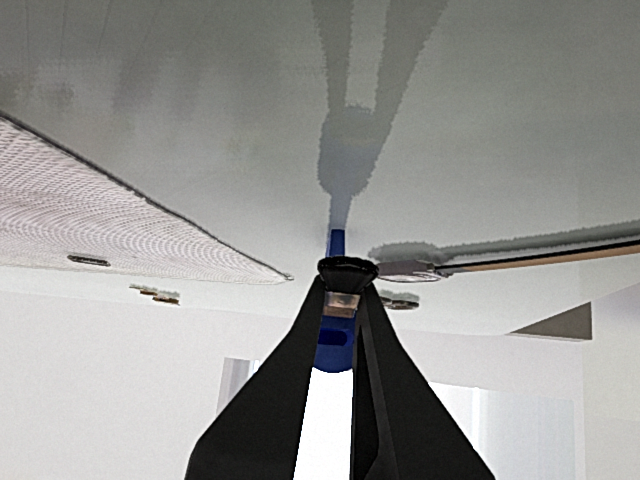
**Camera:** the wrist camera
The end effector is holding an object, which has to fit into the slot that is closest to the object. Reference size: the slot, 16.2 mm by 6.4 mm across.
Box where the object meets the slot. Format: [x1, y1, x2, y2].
[280, 250, 410, 380]
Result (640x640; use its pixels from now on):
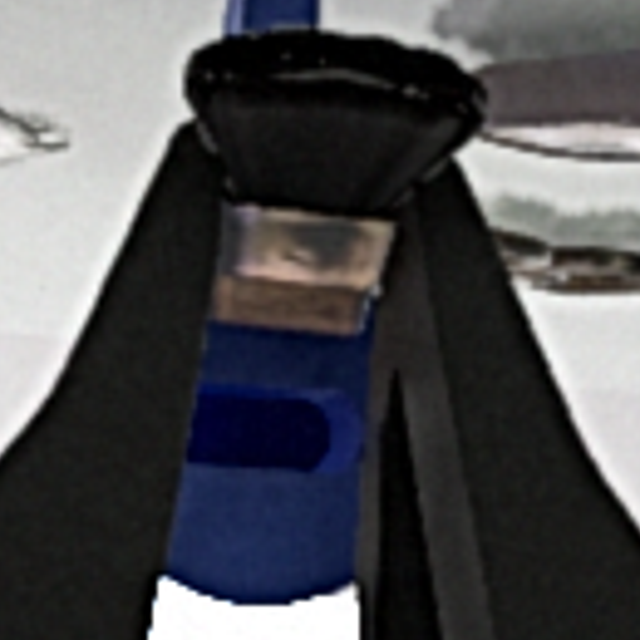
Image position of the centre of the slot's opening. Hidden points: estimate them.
x=262, y=427
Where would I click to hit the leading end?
x=284, y=313
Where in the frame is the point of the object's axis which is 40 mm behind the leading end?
x=342, y=60
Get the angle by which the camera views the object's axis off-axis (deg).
23°
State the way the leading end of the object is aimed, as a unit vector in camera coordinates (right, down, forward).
[-0.06, 0.53, 0.85]
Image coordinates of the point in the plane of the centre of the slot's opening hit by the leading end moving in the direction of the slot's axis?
x=275, y=320
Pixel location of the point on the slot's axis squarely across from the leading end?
x=270, y=425
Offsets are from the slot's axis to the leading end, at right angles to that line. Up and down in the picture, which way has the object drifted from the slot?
Up
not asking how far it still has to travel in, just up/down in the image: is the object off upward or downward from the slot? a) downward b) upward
b
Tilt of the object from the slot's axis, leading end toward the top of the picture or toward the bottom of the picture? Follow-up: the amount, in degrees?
Down, 19°
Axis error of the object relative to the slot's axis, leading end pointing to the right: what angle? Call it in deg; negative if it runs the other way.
-1
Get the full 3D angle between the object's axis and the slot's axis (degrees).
19°
